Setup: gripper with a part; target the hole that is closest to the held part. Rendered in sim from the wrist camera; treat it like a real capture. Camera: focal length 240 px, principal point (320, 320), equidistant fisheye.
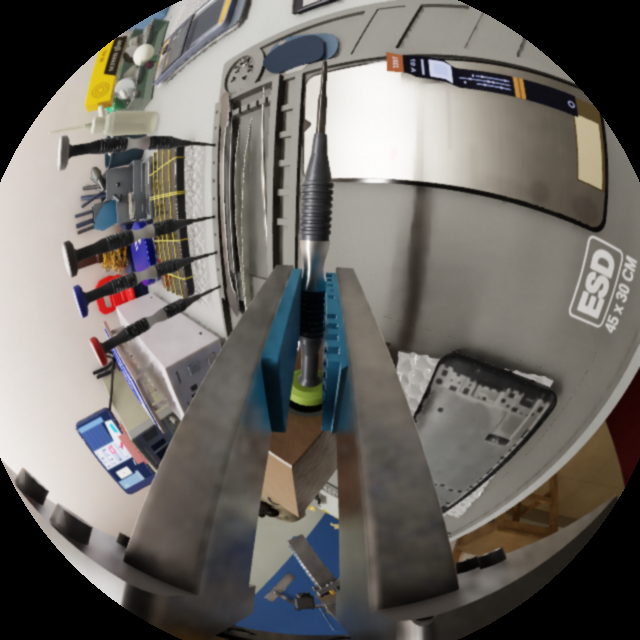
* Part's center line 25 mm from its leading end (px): (310, 337)
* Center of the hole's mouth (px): (308, 394)
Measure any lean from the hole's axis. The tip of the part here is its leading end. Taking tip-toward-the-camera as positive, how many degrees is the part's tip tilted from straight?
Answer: 3 degrees
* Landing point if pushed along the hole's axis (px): (309, 393)
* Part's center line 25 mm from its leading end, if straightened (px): (309, 338)
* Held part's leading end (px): (309, 390)
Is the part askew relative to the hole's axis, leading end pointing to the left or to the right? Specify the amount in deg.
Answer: 1 deg left
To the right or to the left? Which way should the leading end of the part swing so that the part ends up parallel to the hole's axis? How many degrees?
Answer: 1 deg right
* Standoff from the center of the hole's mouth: 1.9 mm
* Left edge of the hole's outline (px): (283, 393)
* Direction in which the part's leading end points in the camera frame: [-0.05, 0.91, 0.41]
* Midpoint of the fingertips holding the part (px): (313, 298)
